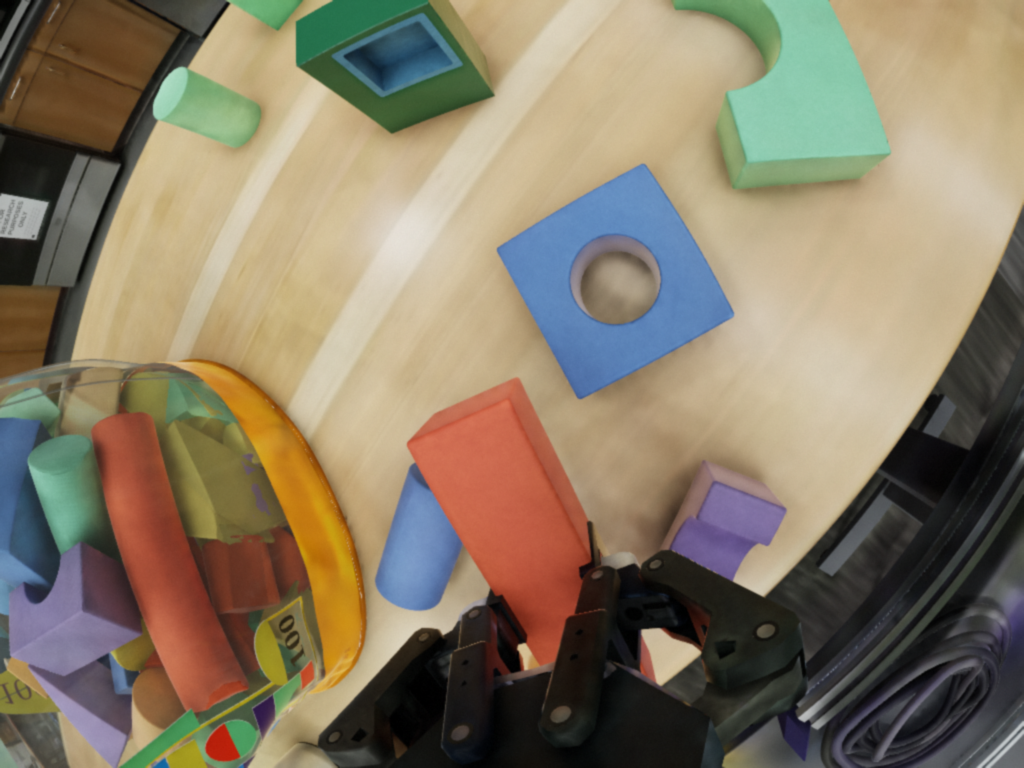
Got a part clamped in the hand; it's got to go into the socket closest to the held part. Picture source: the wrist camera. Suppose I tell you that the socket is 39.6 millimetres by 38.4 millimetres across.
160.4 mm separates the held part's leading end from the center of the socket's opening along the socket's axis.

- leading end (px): (465, 406)
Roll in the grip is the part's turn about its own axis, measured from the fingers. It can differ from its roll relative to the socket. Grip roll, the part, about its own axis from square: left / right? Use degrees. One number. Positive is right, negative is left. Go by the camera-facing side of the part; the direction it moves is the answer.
+1
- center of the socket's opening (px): (399, 58)
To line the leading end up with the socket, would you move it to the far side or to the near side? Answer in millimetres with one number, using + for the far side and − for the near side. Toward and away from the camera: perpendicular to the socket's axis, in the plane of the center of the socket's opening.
+22
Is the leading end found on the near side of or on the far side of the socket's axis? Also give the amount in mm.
22 mm to the near side
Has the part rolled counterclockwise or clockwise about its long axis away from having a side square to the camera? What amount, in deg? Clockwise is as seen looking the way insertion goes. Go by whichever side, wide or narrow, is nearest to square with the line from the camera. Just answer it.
16° counterclockwise
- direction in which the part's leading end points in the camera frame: [-0.43, -0.89, -0.14]
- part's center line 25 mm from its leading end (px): (496, 468)
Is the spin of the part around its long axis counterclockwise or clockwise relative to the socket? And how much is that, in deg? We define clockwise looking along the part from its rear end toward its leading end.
8° clockwise
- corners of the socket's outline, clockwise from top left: (341, 56), (419, 20), (453, 63), (384, 91)
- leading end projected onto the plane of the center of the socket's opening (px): (398, 28)
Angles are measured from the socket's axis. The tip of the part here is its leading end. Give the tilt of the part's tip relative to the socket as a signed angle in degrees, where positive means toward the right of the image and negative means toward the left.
-15°
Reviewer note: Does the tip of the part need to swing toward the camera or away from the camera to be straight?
The tip needs to swing 5° away from the camera.
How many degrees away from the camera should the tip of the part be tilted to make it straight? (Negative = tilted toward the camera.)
5°
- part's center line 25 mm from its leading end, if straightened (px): (480, 476)
